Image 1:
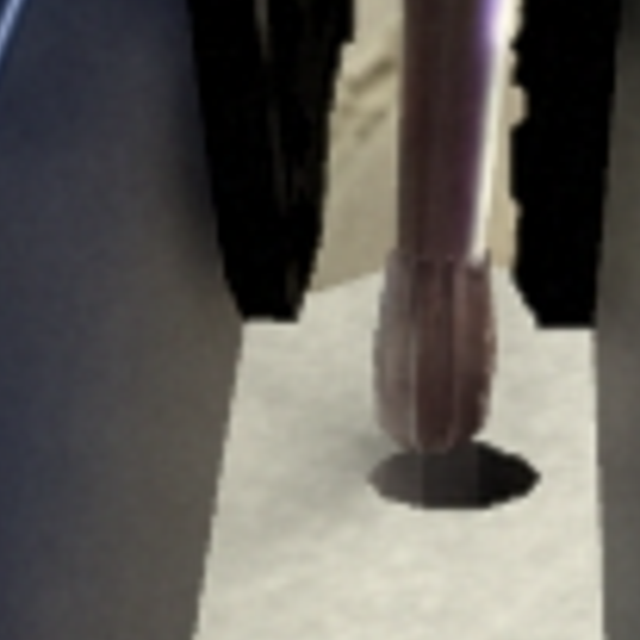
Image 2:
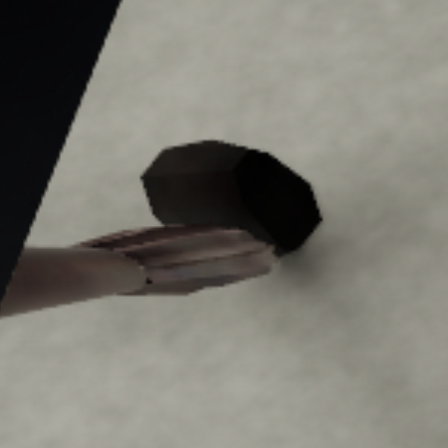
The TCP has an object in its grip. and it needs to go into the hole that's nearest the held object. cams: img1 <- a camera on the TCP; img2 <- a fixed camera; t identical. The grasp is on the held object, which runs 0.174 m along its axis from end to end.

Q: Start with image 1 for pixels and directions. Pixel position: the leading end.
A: x=431, y=444
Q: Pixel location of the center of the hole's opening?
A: x=454, y=474
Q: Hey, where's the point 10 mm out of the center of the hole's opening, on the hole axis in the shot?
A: x=455, y=370
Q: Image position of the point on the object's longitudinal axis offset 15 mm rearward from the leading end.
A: x=433, y=273
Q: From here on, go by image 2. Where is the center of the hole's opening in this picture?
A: x=229, y=205
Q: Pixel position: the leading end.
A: x=238, y=246
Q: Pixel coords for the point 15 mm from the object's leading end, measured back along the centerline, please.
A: x=125, y=271
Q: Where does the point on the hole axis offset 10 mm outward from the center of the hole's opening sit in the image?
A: x=157, y=211
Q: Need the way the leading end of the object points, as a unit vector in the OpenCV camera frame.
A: [0.51, -0.10, 0.86]
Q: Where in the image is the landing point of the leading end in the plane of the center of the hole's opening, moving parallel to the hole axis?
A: x=245, y=246
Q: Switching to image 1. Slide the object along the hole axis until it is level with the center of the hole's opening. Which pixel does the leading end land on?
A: x=431, y=454
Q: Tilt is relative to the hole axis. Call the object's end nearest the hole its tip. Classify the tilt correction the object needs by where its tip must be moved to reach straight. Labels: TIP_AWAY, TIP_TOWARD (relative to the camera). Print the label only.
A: TIP_AWAY
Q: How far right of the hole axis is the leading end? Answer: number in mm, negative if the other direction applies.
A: -2
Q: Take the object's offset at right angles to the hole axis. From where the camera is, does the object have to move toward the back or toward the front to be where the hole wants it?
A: front
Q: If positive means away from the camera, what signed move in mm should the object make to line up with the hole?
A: -2 mm
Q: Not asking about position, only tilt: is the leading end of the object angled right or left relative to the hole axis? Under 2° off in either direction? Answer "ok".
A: ok
